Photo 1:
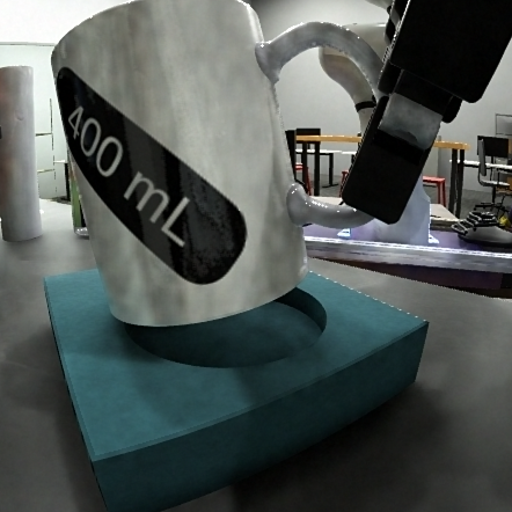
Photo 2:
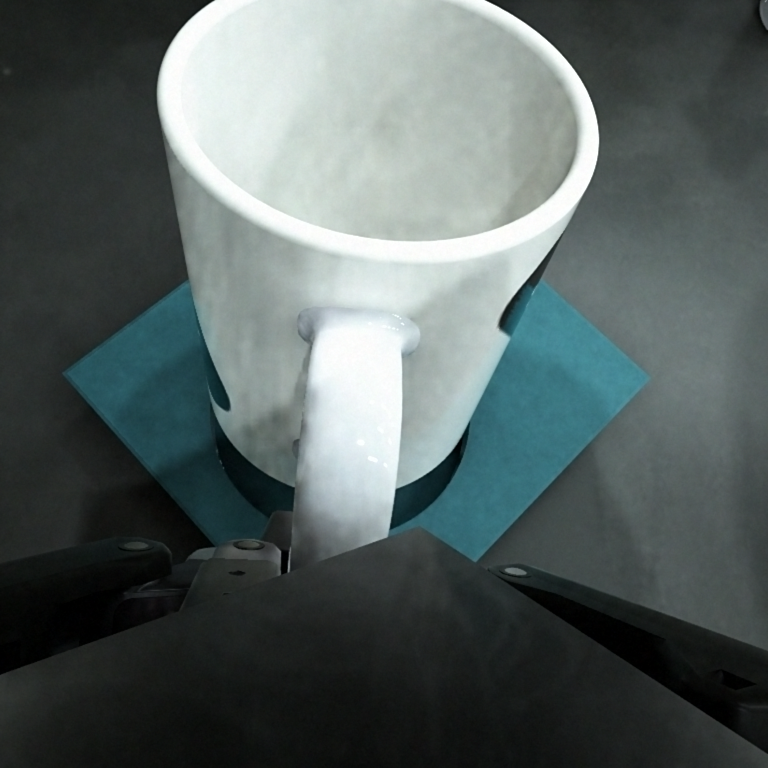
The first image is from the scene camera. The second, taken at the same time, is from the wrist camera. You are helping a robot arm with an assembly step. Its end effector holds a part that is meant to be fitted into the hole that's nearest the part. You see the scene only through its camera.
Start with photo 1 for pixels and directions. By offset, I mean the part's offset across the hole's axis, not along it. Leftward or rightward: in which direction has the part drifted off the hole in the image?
Leftward
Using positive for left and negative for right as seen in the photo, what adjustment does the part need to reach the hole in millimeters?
-6.8 mm
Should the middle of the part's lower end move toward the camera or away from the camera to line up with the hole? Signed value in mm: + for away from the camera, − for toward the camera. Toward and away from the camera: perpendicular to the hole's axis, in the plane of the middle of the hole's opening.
-2.0
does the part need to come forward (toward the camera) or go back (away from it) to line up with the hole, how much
forward, 2.0 mm
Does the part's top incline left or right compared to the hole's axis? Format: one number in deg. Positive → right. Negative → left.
-11
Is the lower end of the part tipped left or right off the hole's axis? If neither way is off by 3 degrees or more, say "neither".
Right
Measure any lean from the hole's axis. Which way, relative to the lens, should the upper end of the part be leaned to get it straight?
Toward the lens
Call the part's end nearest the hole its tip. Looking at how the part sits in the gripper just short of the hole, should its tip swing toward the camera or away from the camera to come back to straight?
Its tip should swing 5° away from the camera.
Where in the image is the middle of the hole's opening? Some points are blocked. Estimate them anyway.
(225, 311)
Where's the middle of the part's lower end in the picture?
(208, 285)
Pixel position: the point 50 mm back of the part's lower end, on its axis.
(182, 167)
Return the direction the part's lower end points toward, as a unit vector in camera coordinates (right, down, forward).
[0.21, 0.97, 0.15]
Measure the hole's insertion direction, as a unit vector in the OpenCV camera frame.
[0.03, 0.97, 0.25]
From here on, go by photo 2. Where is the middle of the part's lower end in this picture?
(343, 375)
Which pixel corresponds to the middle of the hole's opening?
(342, 407)
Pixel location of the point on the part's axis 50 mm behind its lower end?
(358, 272)
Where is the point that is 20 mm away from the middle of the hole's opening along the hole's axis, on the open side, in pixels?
(344, 386)
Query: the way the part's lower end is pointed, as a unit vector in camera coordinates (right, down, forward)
[-0.12, 0.53, 0.84]
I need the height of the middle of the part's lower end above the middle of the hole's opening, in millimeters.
11.4 mm
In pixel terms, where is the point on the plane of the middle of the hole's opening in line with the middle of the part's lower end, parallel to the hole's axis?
(342, 387)
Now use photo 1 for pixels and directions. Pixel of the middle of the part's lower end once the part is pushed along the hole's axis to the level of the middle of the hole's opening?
(209, 309)
